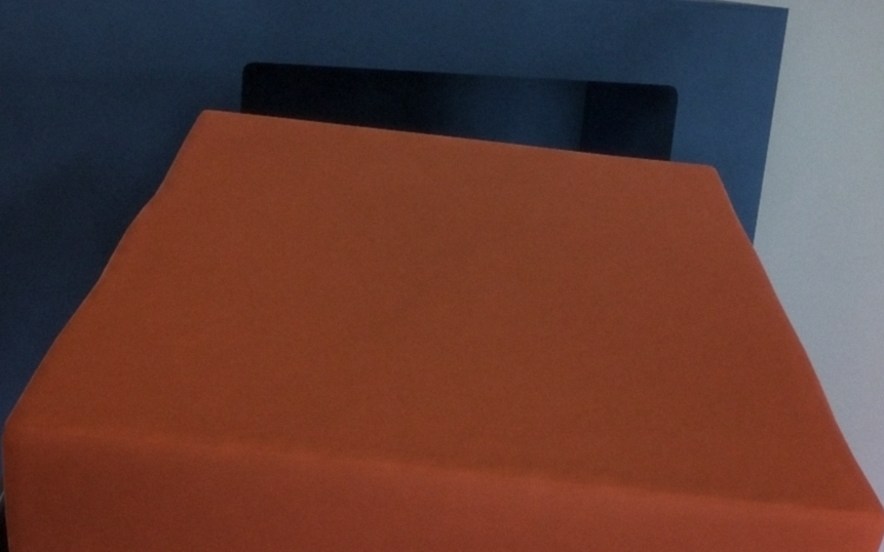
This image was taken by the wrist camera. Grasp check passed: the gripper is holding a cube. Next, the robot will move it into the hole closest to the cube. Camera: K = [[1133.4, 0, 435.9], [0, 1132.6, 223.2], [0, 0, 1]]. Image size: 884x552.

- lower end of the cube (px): [431, 360]
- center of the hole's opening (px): [452, 302]
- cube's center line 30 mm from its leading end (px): [422, 522]
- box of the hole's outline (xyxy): [223, 61, 679, 520]
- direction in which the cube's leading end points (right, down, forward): [0.03, -0.45, 0.89]
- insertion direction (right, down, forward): [-0.25, -0.24, 0.94]
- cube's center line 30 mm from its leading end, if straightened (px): [503, 466]
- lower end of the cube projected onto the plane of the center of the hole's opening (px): [407, 324]
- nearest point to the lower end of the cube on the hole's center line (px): [480, 336]
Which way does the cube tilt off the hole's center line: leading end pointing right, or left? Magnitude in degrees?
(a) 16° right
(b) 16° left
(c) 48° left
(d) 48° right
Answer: a
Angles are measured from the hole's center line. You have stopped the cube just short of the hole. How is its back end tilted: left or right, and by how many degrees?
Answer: Left, 16°
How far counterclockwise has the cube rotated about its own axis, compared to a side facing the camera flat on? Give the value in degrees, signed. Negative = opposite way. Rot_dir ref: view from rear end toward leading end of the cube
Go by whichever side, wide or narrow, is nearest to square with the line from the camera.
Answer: -3
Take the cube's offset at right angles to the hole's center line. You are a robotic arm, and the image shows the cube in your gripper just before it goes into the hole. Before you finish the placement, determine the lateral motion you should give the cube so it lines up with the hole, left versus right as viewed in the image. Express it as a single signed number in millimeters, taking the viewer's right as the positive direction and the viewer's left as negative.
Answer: +6.4 mm
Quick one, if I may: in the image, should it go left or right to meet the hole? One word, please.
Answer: right
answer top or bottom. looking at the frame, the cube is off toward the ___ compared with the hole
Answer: bottom
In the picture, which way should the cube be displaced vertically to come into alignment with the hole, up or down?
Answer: Up
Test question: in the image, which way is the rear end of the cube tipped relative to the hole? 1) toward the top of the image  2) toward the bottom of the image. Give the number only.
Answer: 2
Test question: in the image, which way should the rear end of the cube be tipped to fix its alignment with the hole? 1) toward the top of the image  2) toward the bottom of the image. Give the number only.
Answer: 1
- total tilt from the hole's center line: 20°
